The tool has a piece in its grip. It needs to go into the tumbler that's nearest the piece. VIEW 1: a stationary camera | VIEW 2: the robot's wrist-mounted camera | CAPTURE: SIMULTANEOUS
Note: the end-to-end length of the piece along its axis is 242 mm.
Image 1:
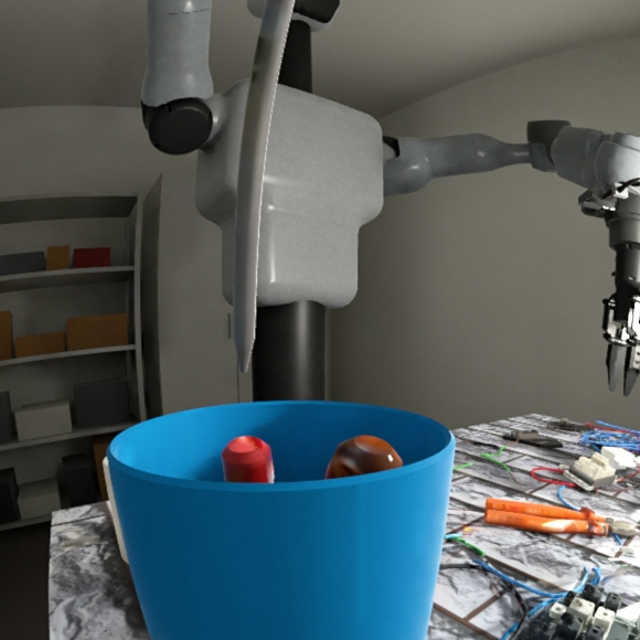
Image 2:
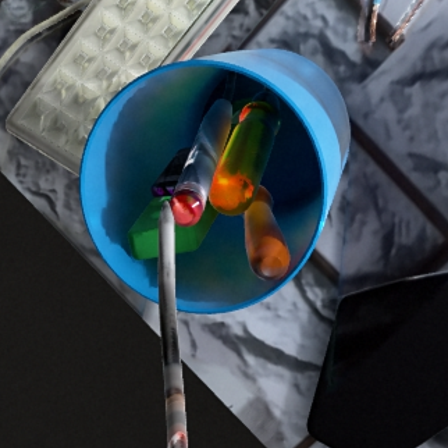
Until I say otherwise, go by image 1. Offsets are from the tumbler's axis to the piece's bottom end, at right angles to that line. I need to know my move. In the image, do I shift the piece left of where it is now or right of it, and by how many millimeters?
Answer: Right of it, 8.6 mm

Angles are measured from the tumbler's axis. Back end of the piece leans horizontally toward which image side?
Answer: Right

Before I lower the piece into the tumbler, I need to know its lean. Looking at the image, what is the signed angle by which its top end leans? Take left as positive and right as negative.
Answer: -8°

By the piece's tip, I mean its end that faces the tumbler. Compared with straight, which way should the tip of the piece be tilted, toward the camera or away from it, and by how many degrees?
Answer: Toward the camera, 25°

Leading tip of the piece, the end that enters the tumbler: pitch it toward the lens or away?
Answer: Toward the lens

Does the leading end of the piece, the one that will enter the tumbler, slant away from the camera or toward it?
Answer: away
